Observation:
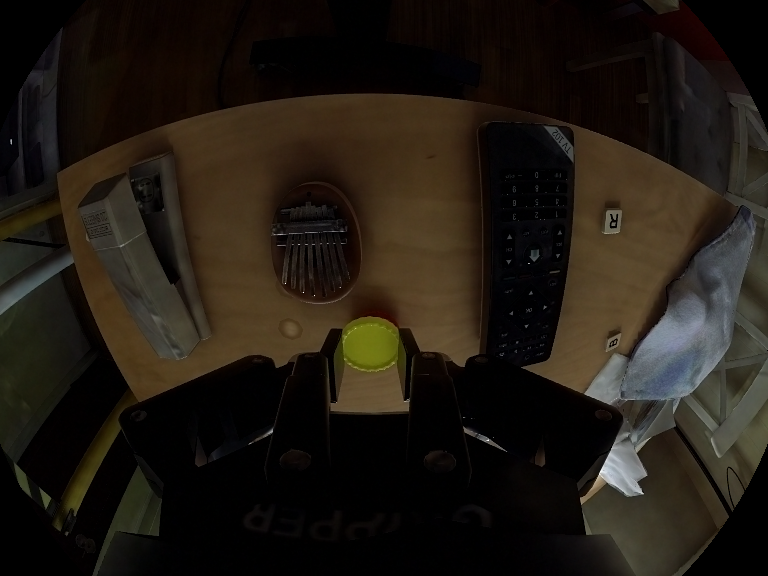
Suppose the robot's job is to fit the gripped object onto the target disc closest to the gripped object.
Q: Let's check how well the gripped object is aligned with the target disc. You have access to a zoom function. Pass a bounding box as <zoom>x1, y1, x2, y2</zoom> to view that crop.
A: <zoom>320, 200, 500, 380</zoom>
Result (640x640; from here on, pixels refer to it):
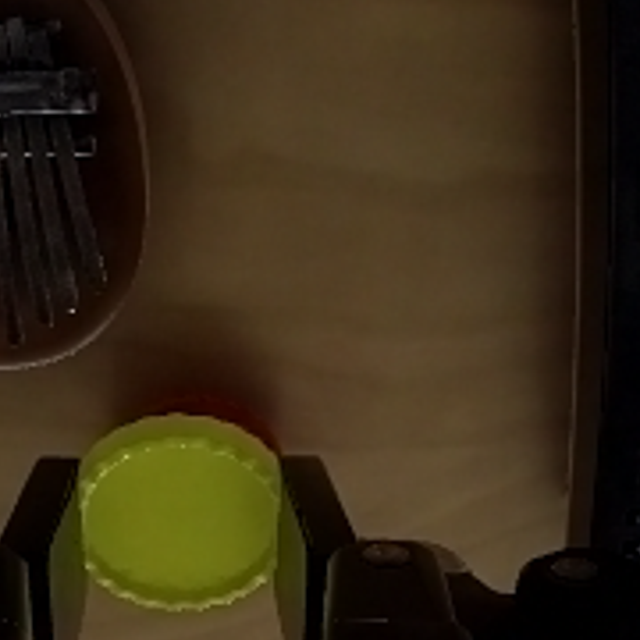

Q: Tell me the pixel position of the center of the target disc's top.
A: (201, 489)

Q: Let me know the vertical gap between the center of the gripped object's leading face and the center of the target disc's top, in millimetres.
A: 32.5 mm

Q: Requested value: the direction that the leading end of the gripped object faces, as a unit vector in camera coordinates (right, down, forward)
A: [-0.03, -0.46, 0.89]

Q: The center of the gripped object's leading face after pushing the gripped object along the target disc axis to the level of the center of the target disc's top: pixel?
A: (181, 388)

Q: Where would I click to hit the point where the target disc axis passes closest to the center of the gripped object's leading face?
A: (204, 611)

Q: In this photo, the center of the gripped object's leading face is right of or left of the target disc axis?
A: left

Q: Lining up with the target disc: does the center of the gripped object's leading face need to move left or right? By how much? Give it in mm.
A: right, 3.4 mm

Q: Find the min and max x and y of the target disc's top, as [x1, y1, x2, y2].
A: [114, 416, 288, 555]

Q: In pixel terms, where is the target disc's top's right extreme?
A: (288, 488)

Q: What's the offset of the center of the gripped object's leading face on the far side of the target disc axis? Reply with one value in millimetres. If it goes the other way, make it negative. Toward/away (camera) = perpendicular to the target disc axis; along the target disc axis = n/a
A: -21.6

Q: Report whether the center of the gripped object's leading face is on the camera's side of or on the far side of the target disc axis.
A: camera's side

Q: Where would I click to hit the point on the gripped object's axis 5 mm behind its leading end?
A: (180, 525)

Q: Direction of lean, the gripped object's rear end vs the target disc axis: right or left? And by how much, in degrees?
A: 0°
